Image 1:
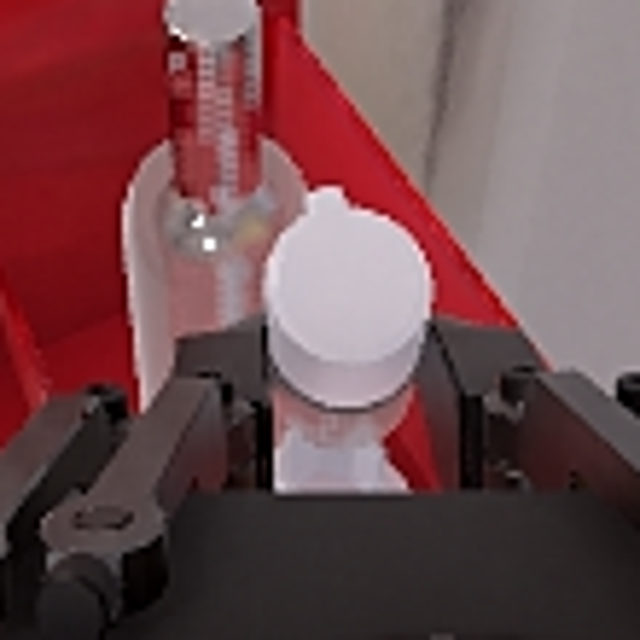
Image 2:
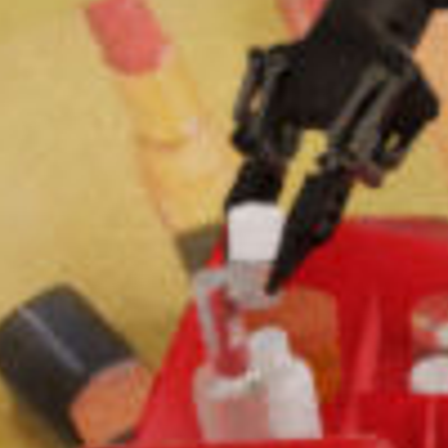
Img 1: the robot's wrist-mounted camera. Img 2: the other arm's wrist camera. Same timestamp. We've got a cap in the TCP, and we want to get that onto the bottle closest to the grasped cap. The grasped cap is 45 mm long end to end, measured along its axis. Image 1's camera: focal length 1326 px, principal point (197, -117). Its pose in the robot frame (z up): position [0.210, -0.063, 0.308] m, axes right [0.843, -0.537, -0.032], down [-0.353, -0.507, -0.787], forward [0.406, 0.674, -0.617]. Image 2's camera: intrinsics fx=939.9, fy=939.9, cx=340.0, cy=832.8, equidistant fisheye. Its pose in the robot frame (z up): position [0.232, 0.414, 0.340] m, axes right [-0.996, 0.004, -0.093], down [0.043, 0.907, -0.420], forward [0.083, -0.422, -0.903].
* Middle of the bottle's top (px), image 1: (331, 463)
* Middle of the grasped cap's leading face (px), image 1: (339, 374)
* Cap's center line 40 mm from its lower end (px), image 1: (347, 293)
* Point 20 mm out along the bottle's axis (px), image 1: (335, 402)
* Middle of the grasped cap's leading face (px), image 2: (253, 300)
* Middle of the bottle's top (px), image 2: (265, 339)
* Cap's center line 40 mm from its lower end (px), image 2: (256, 219)
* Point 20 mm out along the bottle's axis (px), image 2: (259, 306)
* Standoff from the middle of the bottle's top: 24.8 mm
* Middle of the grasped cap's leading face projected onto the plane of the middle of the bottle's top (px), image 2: (261, 342)
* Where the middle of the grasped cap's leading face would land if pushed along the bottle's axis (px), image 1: (334, 451)

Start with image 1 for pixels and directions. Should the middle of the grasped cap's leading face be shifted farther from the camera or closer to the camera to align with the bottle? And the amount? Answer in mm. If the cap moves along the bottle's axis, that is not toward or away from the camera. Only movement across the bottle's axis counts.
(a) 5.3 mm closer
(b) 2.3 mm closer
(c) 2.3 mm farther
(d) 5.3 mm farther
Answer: b

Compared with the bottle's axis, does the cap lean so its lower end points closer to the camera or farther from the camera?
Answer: Farther

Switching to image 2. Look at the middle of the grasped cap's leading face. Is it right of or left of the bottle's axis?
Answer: Left

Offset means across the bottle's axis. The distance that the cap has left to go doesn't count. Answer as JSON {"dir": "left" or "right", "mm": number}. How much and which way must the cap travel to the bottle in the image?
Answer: {"dir": "right", "mm": 2.0}
